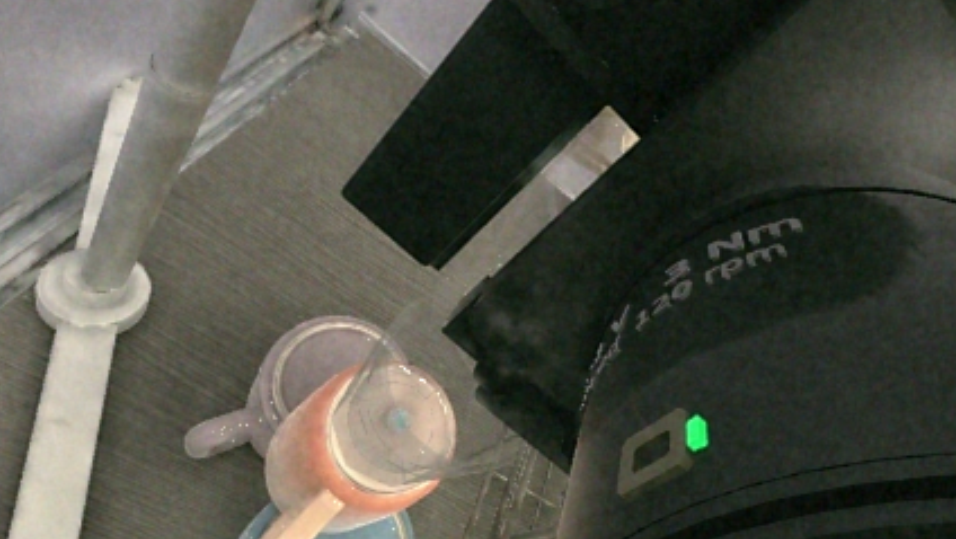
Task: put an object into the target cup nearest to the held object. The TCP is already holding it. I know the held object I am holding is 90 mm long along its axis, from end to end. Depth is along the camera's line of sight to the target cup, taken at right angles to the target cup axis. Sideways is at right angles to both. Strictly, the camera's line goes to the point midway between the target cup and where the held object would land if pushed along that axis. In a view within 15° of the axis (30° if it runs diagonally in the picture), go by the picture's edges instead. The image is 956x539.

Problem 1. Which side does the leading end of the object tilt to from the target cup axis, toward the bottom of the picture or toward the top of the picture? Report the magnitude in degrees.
up, 1 degree
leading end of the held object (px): (502, 334)
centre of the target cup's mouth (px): (473, 373)
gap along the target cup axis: 32.1 mm
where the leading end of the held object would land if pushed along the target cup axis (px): (464, 359)
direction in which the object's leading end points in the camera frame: [-0.62, 0.39, 0.68]
